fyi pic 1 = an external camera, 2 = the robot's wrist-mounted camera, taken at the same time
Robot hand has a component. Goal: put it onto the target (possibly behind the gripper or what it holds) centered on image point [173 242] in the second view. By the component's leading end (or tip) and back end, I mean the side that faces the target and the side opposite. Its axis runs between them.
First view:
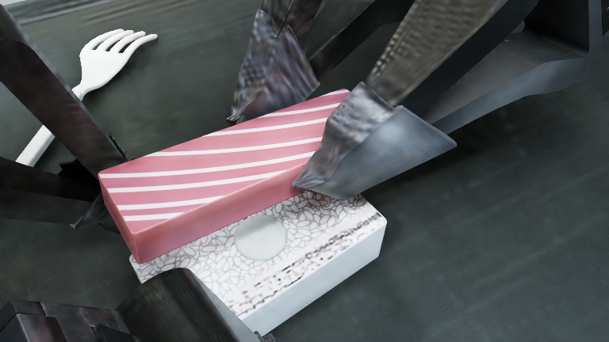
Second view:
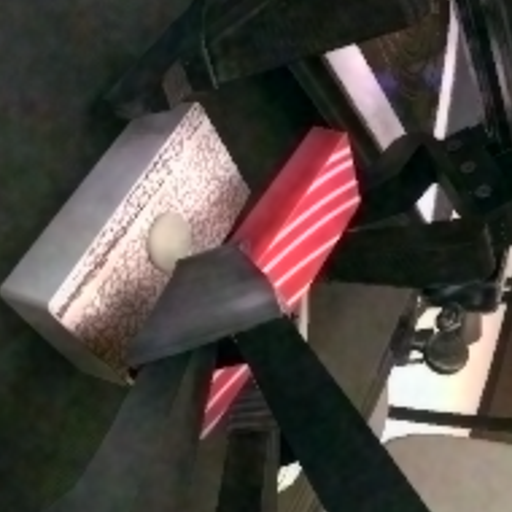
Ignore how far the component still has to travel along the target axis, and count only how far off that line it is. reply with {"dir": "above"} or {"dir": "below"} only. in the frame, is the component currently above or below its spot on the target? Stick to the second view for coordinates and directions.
{"dir": "below"}
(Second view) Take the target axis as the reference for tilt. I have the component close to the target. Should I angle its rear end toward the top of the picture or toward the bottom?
Top
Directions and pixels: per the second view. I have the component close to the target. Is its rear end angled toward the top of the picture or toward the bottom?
Bottom
